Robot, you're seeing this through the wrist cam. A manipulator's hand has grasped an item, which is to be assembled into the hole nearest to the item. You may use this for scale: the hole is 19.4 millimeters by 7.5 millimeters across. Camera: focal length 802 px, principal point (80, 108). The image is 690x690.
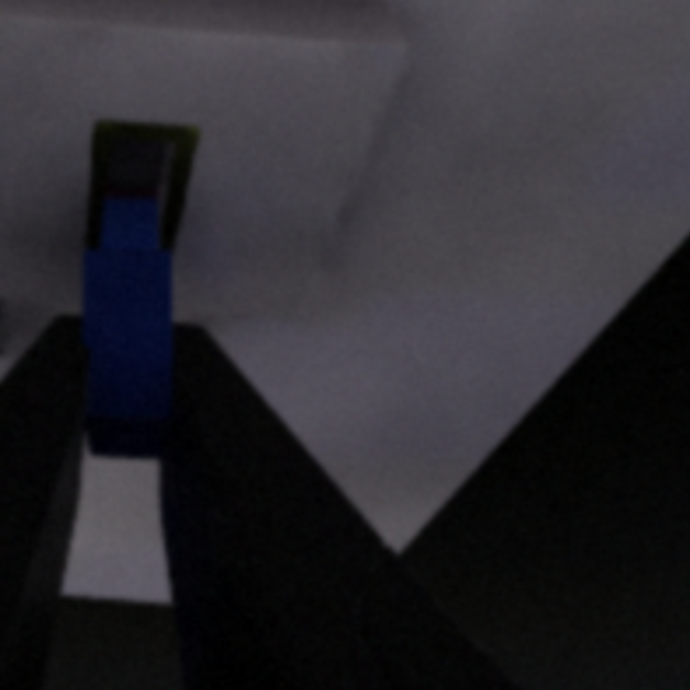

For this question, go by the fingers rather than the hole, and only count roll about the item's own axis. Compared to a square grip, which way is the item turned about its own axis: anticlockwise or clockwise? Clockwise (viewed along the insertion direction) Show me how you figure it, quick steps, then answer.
Across its leading end, its midline runs from (109, 235) to (159, 235)
Square in the fingers, that would run from (109, 233) to (159, 237)
So it's rolled about 7° anticlockwise
Answer: Anticlockwise
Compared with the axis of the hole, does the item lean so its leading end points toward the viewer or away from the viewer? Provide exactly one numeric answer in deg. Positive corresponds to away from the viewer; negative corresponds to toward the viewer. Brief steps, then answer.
If it were straight, the item would be seen about 52° from end-on
It's seen about 53° from end-on
Its back end leans 53 - 52 = 1° away from the viewer, so its leading end points toward the viewer
Answer: -1
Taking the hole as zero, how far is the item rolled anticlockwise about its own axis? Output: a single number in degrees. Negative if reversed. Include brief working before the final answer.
Across its leading end, its midline runs from (109, 235) to (159, 235)
Matched to the hole, that would run from (109, 233) to (159, 237)
So it's rolled about 8° anticlockwise
Answer: 8
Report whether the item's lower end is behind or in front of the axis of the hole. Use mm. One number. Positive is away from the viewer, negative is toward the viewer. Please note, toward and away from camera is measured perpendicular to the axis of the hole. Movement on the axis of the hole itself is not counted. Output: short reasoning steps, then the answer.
Leading end at (134, 235), hole at (136, 195)
Gap along the axis ≈ 0.5 mm
Pushed straight in, it lands at (134, 232)
Its miss has a component of 37.5 px away from the viewer
Scale that way ≈ 5.18 px/mm
Offset = 37.5 / 5.18 = 7.2 mm
Answer: 7.2
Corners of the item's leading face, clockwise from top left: (104, 188), (158, 188), (160, 276), (113, 276)
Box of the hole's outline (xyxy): [100, 136, 178, 246]
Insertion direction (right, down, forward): [0.06, -0.68, 0.73]
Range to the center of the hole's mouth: 9.8 cm
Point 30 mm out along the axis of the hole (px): (133, 438)
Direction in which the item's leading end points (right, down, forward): [0.07, -0.69, 0.72]
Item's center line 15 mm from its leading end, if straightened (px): (132, 341)
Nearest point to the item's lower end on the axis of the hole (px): (136, 197)
